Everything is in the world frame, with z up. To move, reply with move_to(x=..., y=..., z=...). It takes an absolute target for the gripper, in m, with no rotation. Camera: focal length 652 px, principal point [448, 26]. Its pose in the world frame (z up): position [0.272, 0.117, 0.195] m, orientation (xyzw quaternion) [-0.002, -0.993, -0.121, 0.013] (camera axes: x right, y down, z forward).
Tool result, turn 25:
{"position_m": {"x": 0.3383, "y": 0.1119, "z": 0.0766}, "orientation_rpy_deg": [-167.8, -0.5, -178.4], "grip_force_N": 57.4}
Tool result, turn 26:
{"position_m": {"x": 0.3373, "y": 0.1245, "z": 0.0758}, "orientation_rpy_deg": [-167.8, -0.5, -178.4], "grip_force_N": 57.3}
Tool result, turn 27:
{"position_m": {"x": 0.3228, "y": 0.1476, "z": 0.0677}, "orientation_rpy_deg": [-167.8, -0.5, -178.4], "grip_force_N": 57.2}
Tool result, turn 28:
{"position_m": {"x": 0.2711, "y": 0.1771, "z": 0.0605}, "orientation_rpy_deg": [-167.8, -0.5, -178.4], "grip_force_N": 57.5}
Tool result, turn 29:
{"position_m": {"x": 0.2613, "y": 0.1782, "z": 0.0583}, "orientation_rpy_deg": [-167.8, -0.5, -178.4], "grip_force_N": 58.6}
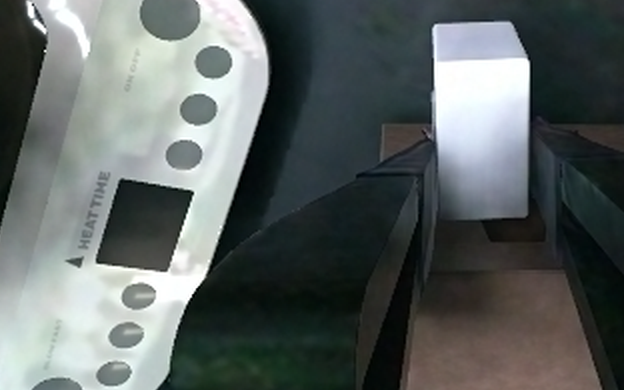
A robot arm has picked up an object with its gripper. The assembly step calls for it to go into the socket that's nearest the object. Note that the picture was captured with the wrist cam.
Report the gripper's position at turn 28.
{"x": 0.2711, "y": 0.1771, "z": 0.0605}

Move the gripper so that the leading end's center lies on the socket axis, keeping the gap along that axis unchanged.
move_to(x=0.2506, y=0.1786, z=0.0584)
